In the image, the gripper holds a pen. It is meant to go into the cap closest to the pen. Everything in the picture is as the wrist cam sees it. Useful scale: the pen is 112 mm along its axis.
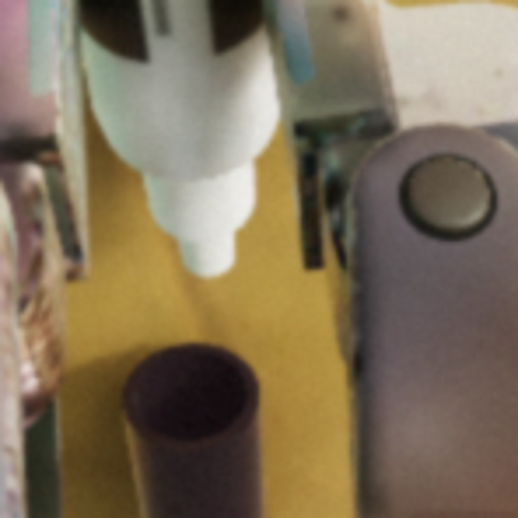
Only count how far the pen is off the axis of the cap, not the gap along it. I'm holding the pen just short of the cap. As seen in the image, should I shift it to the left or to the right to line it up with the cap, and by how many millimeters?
To the left, 3.2 mm
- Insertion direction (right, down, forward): [0.11, 0.84, 0.53]
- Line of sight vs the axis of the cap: 42.1°
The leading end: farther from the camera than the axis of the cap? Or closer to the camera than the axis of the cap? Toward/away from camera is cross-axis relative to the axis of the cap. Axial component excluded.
Closer
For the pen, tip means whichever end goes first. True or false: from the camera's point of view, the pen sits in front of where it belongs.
True
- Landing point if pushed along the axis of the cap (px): (223, 408)
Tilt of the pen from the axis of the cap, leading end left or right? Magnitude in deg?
Right, 1.1°
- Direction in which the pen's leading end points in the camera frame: [0.12, 0.76, 0.64]
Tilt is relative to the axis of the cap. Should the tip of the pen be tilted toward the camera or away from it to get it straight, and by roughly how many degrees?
Toward the camera, 8.0°
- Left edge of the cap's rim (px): (134, 400)
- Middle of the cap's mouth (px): (190, 395)
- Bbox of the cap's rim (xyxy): [135, 353, 246, 439]
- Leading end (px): (208, 256)
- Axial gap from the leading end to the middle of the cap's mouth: 21.3 mm
